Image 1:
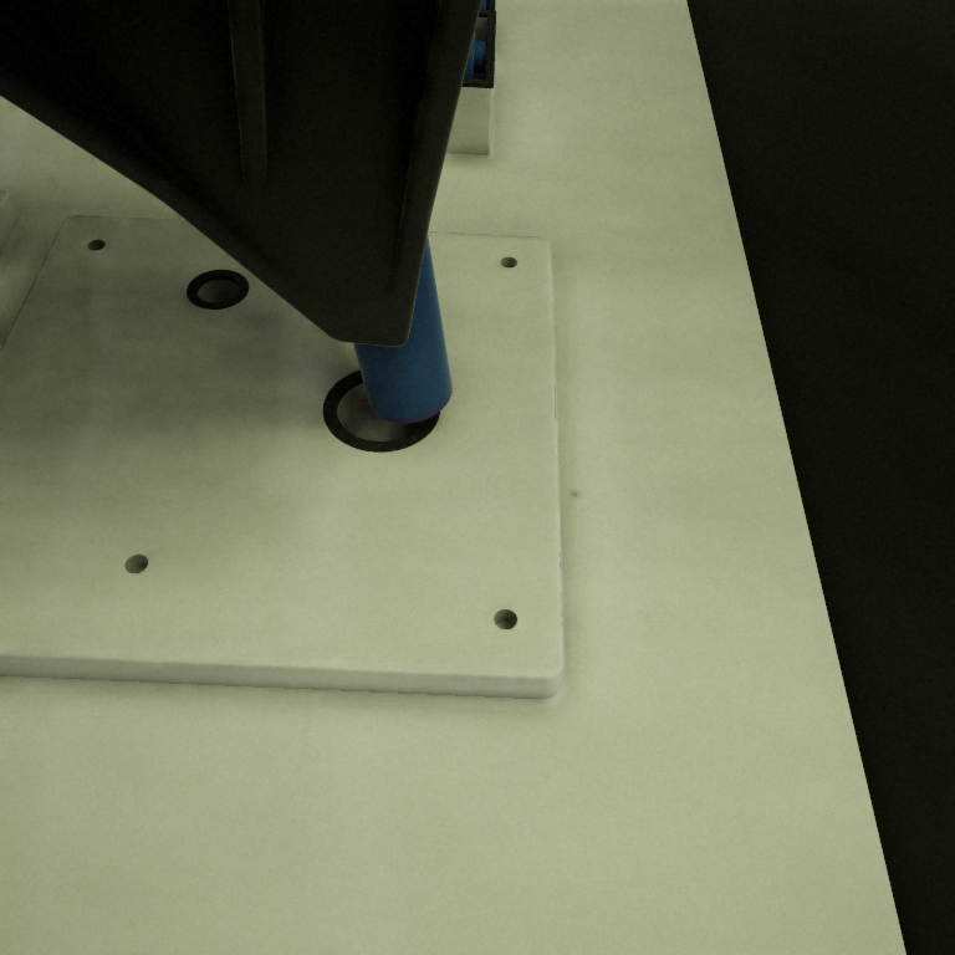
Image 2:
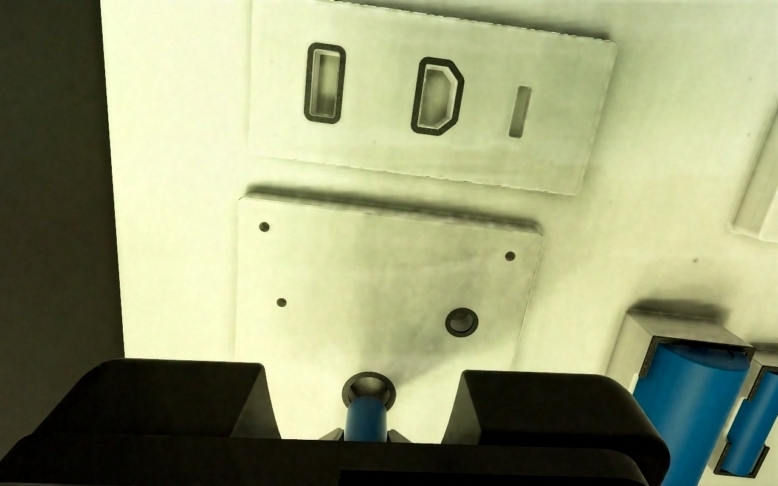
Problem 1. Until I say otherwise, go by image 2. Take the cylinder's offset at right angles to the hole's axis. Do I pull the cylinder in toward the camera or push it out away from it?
Pull it in toward the camera, 6 mm.
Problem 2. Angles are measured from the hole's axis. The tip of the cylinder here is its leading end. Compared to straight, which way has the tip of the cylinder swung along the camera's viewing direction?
Away from the camera
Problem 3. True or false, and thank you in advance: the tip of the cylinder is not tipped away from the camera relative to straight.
False
